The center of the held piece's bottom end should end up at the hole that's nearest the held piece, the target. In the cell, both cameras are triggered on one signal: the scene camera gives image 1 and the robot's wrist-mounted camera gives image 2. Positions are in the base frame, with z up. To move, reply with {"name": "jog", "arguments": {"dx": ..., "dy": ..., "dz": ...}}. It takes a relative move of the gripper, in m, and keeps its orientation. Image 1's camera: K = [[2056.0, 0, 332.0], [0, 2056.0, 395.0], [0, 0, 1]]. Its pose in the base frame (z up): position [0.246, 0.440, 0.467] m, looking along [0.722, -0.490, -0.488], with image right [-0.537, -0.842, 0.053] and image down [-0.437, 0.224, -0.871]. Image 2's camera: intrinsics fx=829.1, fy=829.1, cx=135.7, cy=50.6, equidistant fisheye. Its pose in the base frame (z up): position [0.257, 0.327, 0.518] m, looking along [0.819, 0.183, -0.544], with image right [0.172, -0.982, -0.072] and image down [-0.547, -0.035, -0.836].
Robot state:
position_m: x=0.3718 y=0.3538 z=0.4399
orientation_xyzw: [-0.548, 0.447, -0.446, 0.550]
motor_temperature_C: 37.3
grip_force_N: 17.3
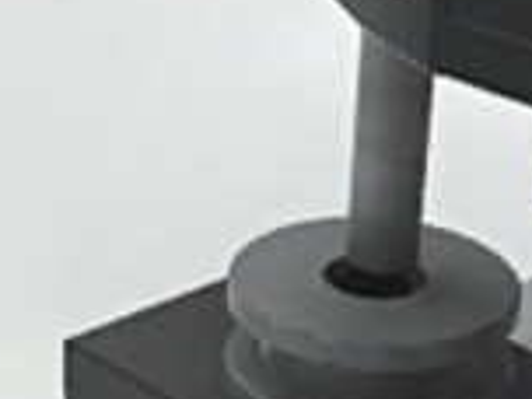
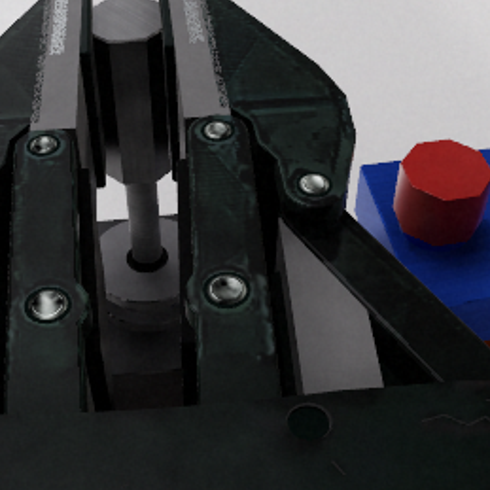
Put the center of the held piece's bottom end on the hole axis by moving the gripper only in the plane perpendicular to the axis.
{"name": "jog", "arguments": {"dx": 0.0004, "dy": 0.0002, "dz": 0.0000}}

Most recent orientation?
[-0.548, 0.447, -0.446, 0.550]
